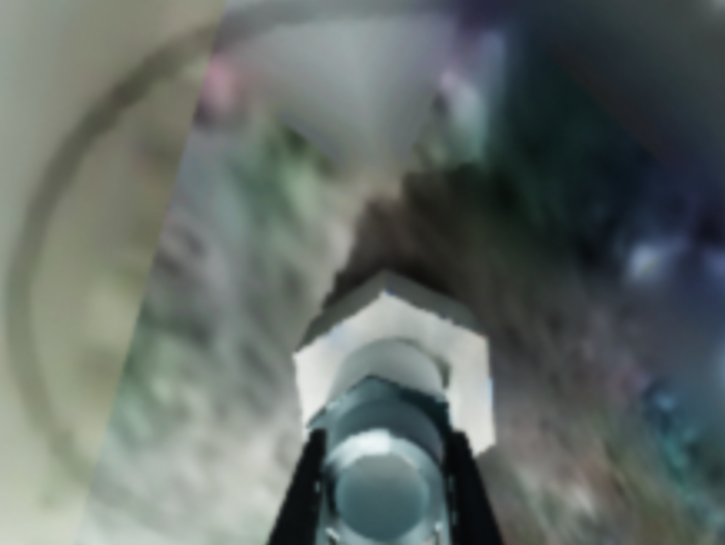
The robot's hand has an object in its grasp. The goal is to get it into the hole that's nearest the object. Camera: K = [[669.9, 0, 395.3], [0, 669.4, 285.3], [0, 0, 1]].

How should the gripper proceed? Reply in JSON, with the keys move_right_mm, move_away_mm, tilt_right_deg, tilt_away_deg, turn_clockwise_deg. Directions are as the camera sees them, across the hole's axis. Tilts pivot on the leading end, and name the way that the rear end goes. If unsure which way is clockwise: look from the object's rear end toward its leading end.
{"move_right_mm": 2.5, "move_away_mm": 1.8, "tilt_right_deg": 1, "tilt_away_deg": 1, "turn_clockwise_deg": 0}
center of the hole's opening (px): (395, 399)
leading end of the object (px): (386, 394)
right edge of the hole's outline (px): (460, 397)
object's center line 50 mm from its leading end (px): (383, 471)
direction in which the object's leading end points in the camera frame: [0.00, -0.15, 0.99]
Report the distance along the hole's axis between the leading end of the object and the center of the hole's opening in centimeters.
Hard to tell at this size: about 0.00 to 0.60 cm. A closer look would help.
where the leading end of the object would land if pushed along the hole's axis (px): (386, 394)
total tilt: 1°
